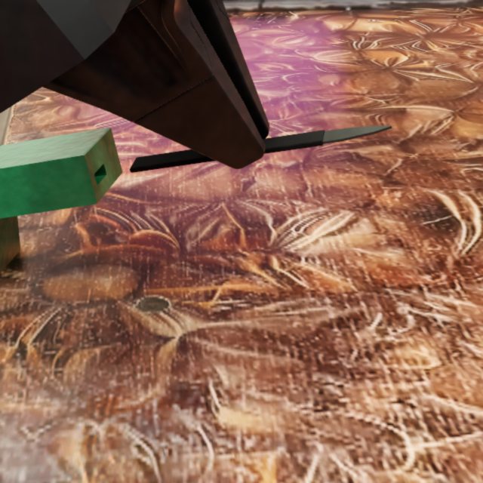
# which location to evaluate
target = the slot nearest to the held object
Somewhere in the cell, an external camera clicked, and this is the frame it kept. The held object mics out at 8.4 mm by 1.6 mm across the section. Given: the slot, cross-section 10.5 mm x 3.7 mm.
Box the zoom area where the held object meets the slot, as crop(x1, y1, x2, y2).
crop(40, 70, 220, 250)
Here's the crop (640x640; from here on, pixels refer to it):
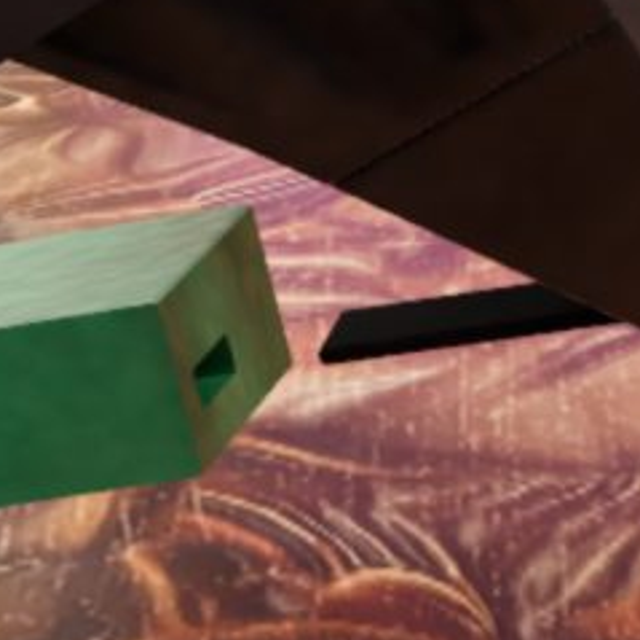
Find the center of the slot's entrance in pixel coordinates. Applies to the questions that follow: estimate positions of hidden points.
[214, 371]
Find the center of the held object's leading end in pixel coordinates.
[330, 338]
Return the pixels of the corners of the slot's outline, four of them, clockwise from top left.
[226, 332], [236, 371], [202, 411], [192, 370]
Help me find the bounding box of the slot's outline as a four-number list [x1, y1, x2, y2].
[192, 332, 236, 411]
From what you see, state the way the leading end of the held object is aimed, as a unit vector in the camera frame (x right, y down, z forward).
[-0.96, 0.12, 0.25]
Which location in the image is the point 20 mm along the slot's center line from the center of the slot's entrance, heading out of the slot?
[432, 336]
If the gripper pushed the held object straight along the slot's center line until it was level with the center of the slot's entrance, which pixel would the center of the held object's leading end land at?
[221, 355]
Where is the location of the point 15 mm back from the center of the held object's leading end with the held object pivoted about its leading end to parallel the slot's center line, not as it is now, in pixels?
[495, 312]
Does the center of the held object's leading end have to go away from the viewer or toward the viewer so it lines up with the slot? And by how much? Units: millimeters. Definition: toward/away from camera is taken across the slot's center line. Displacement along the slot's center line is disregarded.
Toward, 2.3 mm
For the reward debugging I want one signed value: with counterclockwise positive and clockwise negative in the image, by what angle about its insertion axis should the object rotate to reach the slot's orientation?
-7°
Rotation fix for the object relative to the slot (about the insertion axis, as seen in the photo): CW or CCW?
CW
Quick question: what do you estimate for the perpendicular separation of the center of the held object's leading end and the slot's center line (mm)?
2.6 mm
